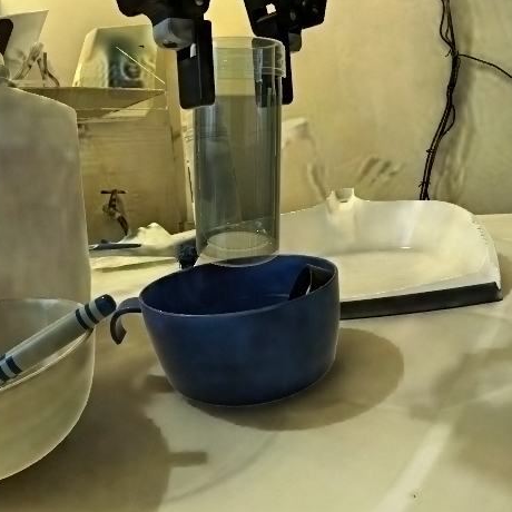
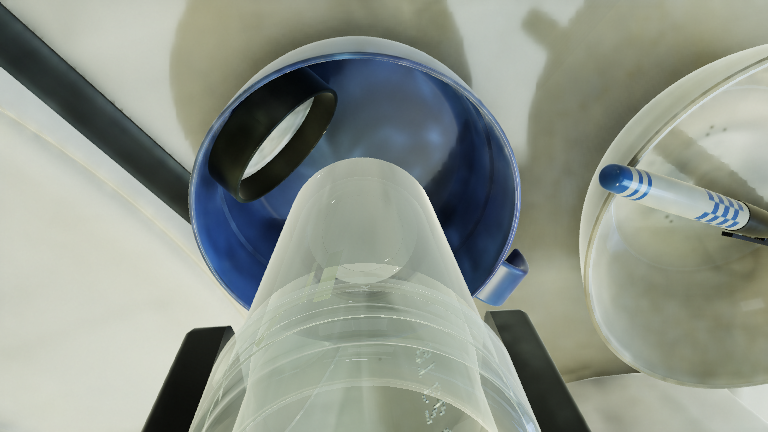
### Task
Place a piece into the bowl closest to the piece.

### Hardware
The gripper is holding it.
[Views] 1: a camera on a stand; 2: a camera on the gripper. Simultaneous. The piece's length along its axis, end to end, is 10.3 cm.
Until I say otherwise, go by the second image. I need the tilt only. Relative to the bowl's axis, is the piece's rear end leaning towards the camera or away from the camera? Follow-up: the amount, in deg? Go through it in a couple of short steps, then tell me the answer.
Leading end at [362, 227]
50 mm back along its center line: [363, 304]
If it were straight, that would be at [366, 345]
The difference has a component of 37.6 px towards the camera
At about 3.66 px/mm, that's 37.6 / 3.66 = 10.3 mm
Its rear end leans asin(10.3 / 50) = 12° that way, so its leading end points away from the camera
Answer: 12° towards

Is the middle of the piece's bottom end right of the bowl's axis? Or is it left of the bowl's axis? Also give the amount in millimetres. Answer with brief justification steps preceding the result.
Leading end at [362, 227], bowl at [357, 220]
Gap along the axis ≈ 15.9 mm
Pushed straight in, it lands at [361, 201]
Its miss has a component of 4.3 px right
Scale that way ≈ 3.11 px/mm
Offset = 4.3 / 3.11 = 1.4 mm
Answer: 1.4 mm right

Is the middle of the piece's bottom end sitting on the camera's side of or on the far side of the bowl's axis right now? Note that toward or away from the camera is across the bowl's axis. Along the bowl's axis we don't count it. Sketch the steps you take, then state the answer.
The second image: leading end at [362, 227], bowl at [357, 220]
The first image: leading end at [238, 251], bowl at [237, 279]
Let g be the gap along the axis, d the offset away from the second image's camera, and s the offset to the right in the second image
s ≈ 1.4 mm
In the second image it looks 2.1 mm out along the axis: 0.5 g + 0.87 d - 0.01 s = 2.1
In the first image it looks 13.7 mm out along the axis: 0.97 g + 0.22 d - 0.14 s = 13.7
Solving: g = 15.8 mm, d = -6.7 mm
Answer: Camera's side
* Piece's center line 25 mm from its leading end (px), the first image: [237, 204]
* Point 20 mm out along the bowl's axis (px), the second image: [358, 254]
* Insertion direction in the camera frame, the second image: [-0.05, -0.49, 0.87]
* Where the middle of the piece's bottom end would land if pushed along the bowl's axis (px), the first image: [242, 281]
